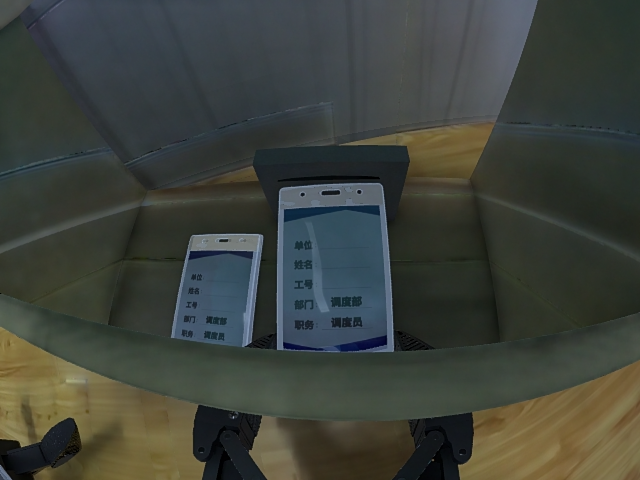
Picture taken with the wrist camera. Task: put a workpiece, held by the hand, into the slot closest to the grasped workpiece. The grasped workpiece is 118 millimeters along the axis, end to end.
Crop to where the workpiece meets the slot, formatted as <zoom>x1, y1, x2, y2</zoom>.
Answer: <zoom>190, 110, 460, 380</zoom>
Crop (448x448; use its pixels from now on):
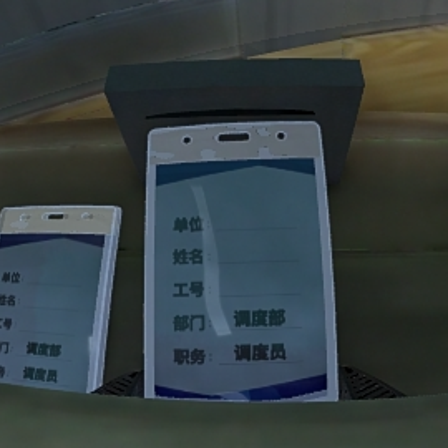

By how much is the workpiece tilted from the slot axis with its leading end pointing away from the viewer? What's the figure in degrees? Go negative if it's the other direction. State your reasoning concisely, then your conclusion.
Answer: Leading end at [233, 123]
50 mm back along its center line: [236, 237]
If it were straight, that would be at [231, 229]
The difference has a component of 10.3 px away from the viewer
At about 1.08 px/mm, that's 10.3 / 1.08 = 9.5 mm
Its tail end leans asin(9.5 / 50) = 11° that way, so its leading end points toward the viewer
Answer: -11

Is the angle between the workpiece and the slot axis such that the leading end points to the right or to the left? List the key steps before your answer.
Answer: Leading end at [233, 123]
50 mm back along its center line: [236, 237]
If it were straight, that would be at [231, 229]
The difference has a component of 6.0 px to the right
At about 2.59 px/mm, that's 6.0 / 2.59 = 2.3 mm
Its tail end leans asin(2.3 / 50) = 3° that way, so its leading end points to the left
Answer: left
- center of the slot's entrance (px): [229, 112]
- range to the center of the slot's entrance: 20.9 cm
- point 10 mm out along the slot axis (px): [228, 130]
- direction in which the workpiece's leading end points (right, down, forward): [-0.02, -0.96, 0.27]
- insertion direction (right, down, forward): [0.03, -0.89, 0.45]
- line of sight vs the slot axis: 51°
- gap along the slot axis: 6.4 mm
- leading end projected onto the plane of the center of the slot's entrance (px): [233, 112]
